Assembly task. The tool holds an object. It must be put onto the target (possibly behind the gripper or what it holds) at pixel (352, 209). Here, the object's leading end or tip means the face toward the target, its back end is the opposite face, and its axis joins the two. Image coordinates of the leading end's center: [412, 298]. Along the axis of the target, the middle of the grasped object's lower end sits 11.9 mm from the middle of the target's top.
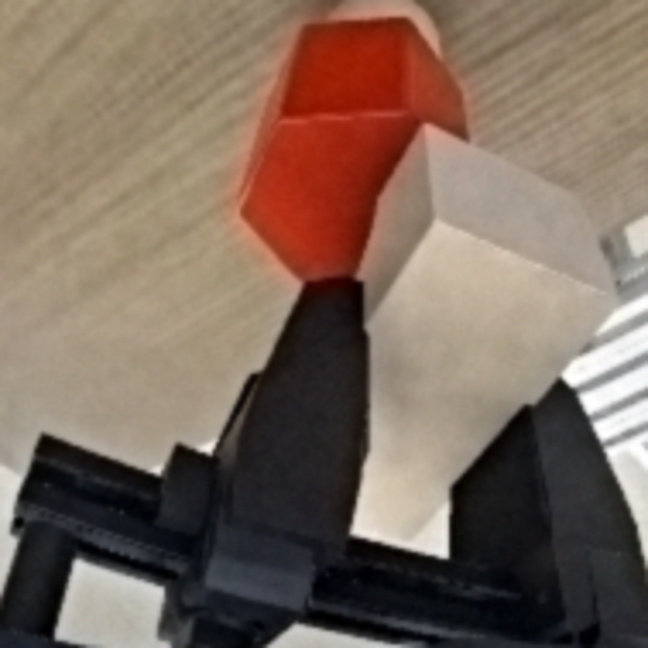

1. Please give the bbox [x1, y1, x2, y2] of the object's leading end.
[268, 119, 580, 430]
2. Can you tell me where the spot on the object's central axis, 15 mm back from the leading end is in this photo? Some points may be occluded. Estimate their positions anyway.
[414, 356]
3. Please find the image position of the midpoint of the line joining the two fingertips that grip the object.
[412, 360]
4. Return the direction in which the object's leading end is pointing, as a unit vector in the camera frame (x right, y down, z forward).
[-0.05, -0.54, 0.84]
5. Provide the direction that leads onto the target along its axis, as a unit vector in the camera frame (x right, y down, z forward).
[-0.02, -0.60, 0.80]
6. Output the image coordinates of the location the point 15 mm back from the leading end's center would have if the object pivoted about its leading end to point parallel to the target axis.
[412, 361]
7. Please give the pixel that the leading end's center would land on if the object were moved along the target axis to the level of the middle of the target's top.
[411, 254]
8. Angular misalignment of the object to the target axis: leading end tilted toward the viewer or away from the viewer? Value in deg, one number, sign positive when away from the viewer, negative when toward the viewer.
+5
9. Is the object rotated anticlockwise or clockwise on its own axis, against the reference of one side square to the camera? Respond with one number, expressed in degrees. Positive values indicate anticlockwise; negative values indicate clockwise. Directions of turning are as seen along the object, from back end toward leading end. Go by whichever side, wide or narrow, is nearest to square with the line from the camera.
-30
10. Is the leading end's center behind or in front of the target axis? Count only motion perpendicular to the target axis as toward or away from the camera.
Behind
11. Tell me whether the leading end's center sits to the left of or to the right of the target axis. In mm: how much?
11.2 mm right
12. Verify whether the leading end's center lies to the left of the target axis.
No
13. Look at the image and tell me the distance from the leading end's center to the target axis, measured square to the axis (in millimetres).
15.1
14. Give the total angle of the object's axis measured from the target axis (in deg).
5
